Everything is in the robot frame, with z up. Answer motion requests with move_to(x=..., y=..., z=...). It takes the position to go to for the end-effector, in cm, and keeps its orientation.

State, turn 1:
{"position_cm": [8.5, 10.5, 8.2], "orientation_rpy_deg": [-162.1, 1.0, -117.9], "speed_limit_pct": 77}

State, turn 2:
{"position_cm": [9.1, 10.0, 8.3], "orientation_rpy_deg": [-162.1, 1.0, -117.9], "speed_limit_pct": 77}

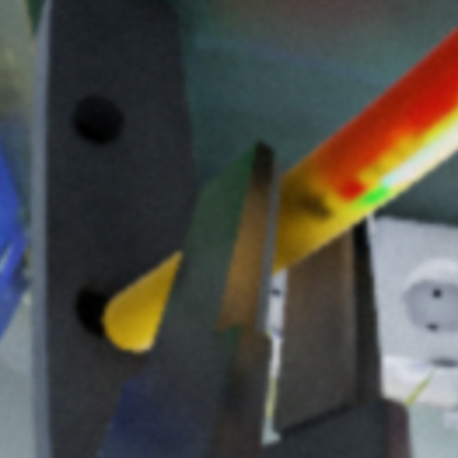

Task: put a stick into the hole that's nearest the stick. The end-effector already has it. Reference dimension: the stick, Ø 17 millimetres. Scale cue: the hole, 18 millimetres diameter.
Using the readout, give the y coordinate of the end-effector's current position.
10.0

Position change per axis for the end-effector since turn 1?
[0.6, -0.5, 0.1]

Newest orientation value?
[-162.1, 1.0, -117.9]

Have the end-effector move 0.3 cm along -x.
move_to(x=8.8, y=10.0, z=8.3)
